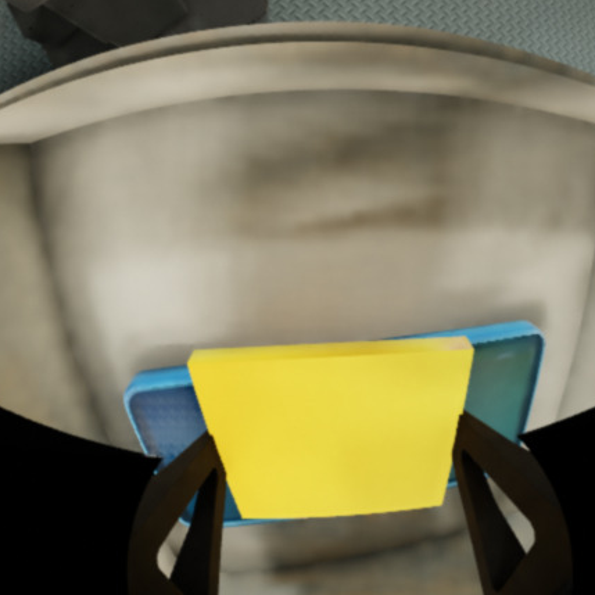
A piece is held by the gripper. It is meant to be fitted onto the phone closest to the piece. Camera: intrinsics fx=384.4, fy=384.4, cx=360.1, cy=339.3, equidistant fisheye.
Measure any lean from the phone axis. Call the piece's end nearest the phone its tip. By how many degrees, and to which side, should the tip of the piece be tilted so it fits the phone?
8° to the left
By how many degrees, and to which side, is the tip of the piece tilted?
8° to the right
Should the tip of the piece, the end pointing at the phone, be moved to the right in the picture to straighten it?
No
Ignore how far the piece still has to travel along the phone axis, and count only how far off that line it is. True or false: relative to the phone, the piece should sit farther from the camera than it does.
True
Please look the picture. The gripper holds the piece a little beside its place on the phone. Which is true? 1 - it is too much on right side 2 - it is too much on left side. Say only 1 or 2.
2
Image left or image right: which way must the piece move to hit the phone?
Image right
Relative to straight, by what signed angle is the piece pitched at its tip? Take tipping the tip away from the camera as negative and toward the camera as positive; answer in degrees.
+2°
